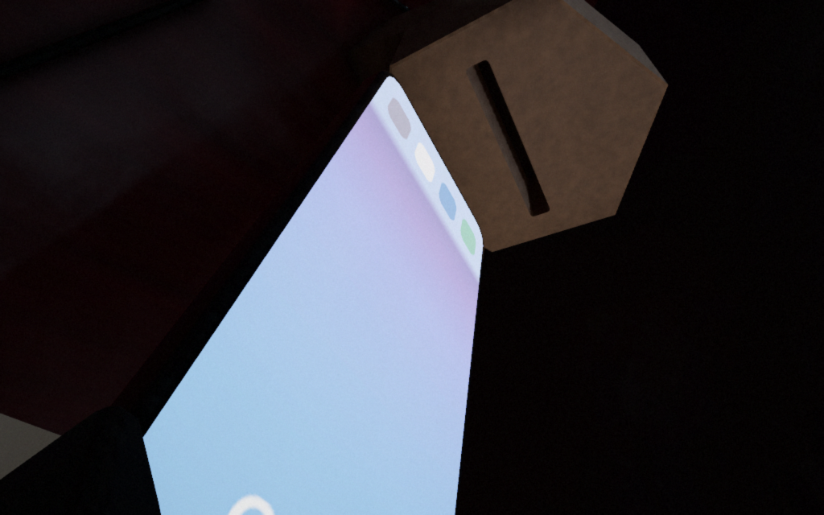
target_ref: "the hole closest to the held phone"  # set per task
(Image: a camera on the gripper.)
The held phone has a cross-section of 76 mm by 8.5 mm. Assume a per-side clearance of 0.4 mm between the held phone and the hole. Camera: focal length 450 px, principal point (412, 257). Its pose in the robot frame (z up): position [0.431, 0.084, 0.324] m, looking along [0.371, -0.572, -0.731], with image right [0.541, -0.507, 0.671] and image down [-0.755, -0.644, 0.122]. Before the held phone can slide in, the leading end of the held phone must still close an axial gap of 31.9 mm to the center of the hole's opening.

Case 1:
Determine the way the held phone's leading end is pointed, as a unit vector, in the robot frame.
[0.86, -0.12, -0.50]
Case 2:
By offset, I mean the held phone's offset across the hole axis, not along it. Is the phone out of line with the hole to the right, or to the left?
left
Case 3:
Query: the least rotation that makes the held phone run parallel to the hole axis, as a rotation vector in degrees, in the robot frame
[2, 2, 3]
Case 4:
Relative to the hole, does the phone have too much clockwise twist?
No.
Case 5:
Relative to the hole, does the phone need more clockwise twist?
Yes.
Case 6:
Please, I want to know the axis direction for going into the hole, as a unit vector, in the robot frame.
[0.85, -0.05, -0.53]
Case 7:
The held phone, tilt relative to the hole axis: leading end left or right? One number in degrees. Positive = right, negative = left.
3
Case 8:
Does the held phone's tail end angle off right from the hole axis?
No
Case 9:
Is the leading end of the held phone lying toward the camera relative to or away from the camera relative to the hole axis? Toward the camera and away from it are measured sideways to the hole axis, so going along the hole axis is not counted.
Toward
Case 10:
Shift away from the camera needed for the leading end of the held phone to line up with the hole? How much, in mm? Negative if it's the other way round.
10.6
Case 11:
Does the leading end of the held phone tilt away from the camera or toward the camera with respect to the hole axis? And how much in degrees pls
Away, 3°
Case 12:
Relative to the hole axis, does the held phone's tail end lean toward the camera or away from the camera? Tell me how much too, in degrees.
Toward, 3°
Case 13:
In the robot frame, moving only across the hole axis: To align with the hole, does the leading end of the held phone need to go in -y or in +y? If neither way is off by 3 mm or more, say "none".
-y
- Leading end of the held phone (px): (433, 162)
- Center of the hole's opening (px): (512, 147)
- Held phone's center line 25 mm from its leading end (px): (422, 199)
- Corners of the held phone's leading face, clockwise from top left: (375, 84), (396, 73), (482, 228), (463, 234)
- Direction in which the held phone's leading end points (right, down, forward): [0.18, -0.63, 0.75]
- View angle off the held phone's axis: 29°
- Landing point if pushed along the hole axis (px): (440, 123)
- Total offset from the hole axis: 32.2 mm
